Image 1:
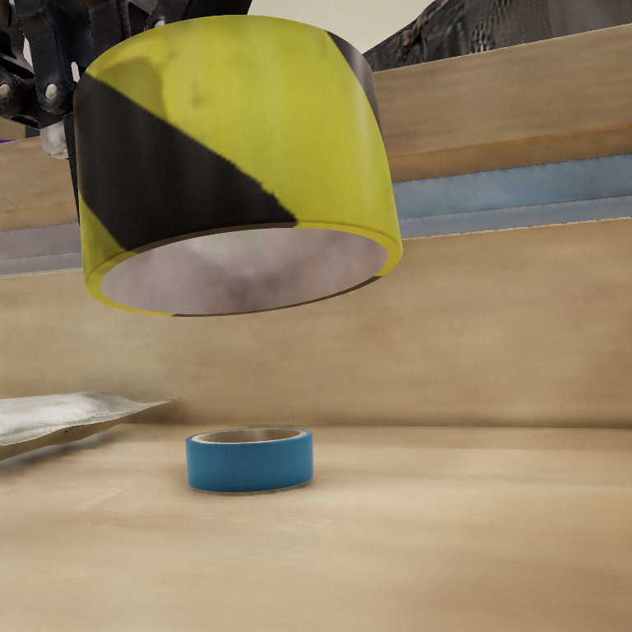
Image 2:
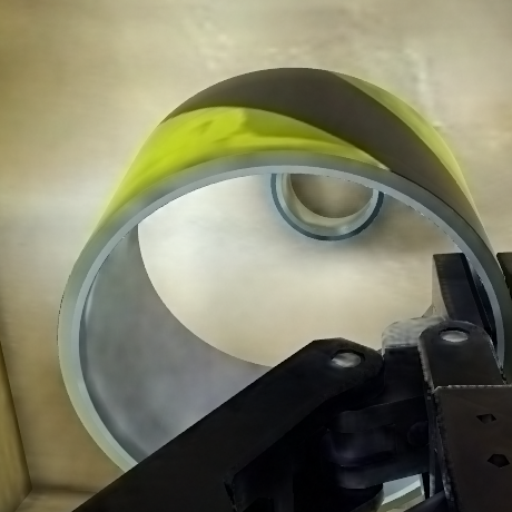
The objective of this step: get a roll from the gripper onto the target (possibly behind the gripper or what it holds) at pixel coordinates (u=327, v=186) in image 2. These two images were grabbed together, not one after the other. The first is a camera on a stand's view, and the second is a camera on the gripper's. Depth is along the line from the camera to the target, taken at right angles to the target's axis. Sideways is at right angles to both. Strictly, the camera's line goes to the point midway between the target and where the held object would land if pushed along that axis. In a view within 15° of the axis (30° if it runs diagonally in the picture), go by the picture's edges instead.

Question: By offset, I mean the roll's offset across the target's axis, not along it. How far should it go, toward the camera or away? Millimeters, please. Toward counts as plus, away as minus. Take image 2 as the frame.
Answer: +1.6 mm
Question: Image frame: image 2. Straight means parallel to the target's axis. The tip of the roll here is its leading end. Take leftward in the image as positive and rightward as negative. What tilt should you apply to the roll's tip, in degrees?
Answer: -12°
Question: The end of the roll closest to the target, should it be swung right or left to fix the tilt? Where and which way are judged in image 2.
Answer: It should be swung right.
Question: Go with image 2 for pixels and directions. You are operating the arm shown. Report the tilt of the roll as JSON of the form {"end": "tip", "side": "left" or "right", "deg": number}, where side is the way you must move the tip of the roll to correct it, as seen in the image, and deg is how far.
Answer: {"end": "tip", "side": "right", "deg": 12}
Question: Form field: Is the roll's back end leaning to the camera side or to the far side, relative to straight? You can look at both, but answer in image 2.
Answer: The back end leans 2° to the far side.
